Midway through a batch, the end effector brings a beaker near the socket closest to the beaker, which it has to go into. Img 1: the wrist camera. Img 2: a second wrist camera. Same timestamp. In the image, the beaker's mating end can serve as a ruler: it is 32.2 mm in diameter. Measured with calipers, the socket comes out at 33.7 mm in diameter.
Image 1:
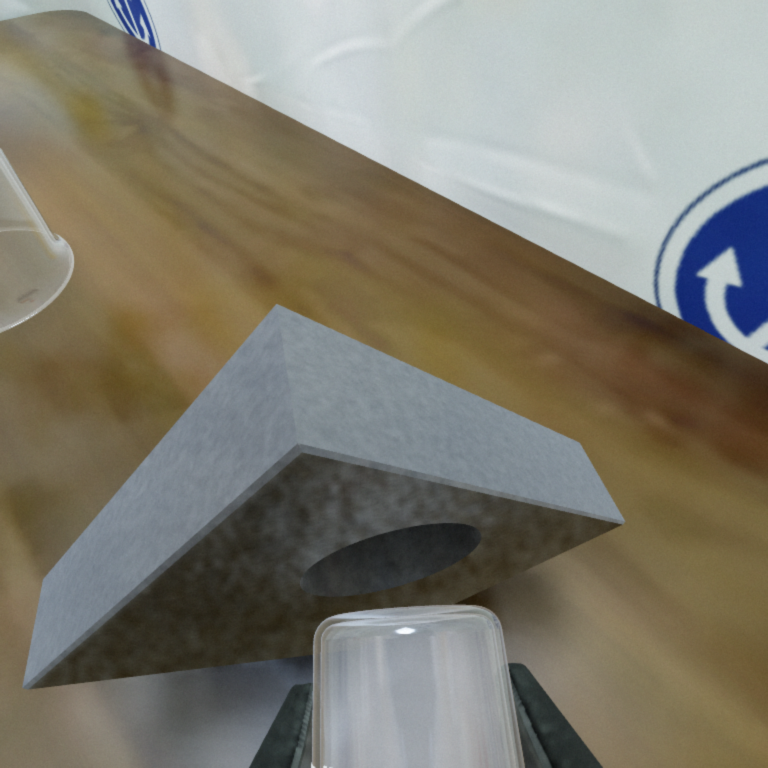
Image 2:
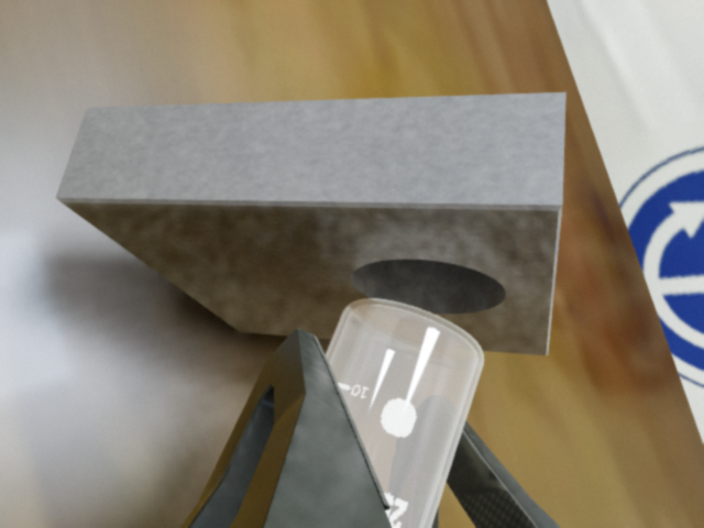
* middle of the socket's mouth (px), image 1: (393, 563)
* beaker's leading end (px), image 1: (405, 612)
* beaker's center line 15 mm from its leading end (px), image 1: (413, 715)
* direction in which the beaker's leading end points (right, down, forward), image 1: [-0.06, -0.87, 0.50]
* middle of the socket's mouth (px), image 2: (426, 289)
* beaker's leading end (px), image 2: (416, 325)
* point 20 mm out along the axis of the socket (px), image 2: (417, 379)
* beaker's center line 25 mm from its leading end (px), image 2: (376, 435)
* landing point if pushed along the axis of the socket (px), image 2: (420, 292)
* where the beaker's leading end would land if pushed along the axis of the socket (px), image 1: (394, 567)

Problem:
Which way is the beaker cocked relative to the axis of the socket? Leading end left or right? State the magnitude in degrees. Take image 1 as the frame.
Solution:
right, 11 deg

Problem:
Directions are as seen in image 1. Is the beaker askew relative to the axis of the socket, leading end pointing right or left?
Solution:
right

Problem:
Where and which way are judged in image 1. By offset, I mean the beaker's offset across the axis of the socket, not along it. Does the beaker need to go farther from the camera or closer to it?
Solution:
Closer to the camera, by 3 mm.

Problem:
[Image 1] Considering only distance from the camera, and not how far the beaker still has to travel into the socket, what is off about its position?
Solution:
It is too far from the camera

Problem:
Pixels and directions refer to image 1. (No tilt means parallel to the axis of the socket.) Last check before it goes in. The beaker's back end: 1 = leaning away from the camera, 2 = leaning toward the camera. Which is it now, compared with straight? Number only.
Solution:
1
